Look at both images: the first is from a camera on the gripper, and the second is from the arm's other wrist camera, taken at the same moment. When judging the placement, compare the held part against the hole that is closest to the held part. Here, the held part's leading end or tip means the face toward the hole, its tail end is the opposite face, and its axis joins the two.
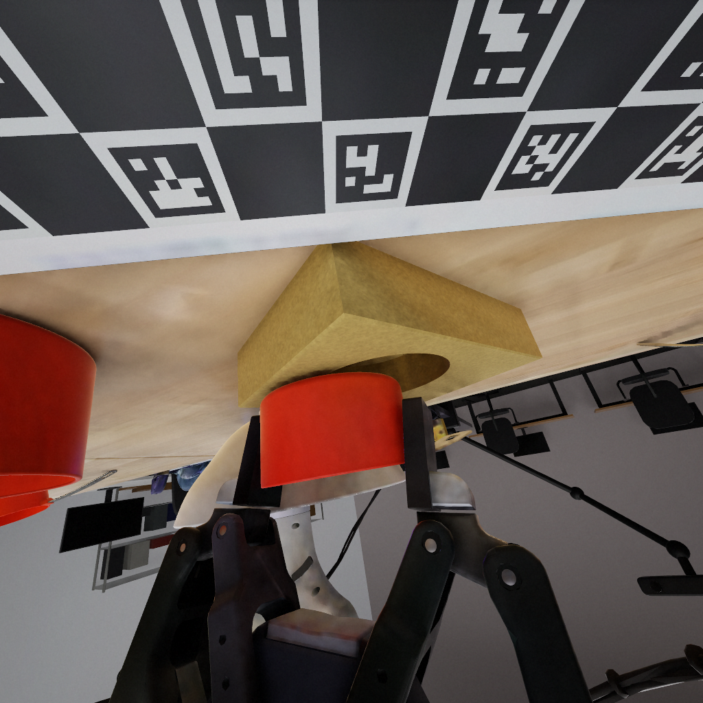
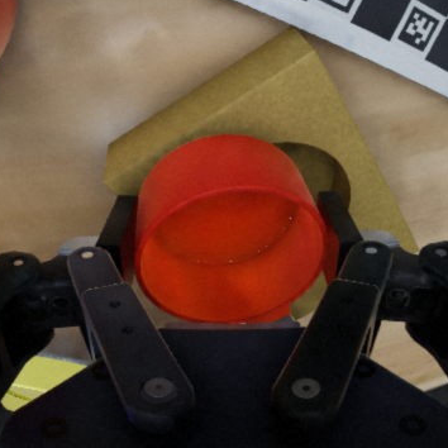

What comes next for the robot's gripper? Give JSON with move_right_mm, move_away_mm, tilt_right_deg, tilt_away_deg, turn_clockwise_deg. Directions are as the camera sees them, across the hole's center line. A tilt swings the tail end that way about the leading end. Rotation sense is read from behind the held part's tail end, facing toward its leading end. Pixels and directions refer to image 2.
{"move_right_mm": 18.2, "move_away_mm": 13.8, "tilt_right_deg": 0, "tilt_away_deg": 0, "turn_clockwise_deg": 0}

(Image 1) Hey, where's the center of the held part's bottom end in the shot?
(331, 393)

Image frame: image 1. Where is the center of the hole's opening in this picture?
(379, 381)

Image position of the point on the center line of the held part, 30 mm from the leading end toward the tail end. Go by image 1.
(340, 464)

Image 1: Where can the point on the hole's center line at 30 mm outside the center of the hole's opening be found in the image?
(394, 449)

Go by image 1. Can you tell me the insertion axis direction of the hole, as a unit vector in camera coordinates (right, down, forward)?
[-0.16, -0.91, 0.38]

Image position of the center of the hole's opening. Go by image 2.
(274, 212)

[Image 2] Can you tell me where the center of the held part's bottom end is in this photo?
(221, 202)

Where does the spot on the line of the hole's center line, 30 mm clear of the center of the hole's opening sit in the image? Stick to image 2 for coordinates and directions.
(292, 266)

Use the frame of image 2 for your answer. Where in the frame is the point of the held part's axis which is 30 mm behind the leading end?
(232, 258)

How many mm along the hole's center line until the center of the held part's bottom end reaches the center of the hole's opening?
2.0 mm

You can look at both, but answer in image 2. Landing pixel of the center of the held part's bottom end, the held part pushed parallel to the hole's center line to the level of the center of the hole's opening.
(220, 199)

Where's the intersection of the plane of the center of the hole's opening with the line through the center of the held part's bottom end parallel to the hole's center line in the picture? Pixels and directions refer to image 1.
(330, 389)
